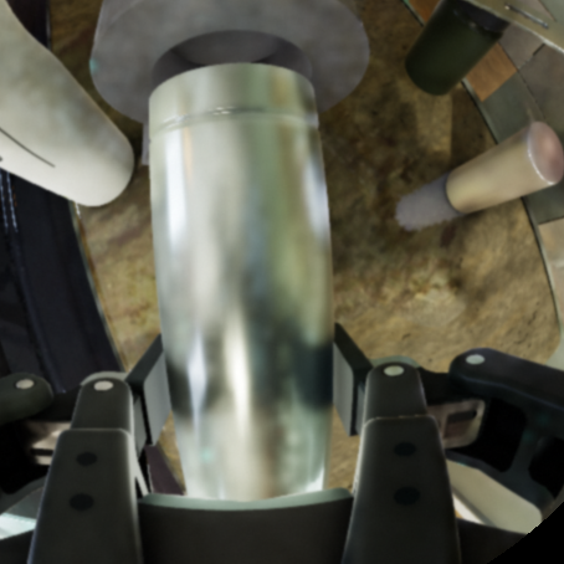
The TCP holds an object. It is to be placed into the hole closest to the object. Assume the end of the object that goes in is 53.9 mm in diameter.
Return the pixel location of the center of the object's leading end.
(231, 100)
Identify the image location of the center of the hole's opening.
(231, 83)
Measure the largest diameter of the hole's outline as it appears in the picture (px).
162
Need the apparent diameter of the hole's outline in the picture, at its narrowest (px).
88
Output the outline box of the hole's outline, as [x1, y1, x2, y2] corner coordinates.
[150, 30, 311, 118]
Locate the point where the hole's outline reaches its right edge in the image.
(310, 79)
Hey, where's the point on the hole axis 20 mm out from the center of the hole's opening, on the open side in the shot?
(235, 137)
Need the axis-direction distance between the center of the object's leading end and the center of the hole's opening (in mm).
7
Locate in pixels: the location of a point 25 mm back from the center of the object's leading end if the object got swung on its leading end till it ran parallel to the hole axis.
(236, 172)
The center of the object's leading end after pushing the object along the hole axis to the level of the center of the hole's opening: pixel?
(230, 83)
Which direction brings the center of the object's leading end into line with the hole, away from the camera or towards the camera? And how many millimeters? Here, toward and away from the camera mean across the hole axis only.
0 mm
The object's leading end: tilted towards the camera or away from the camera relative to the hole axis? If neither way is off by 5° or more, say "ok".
towards
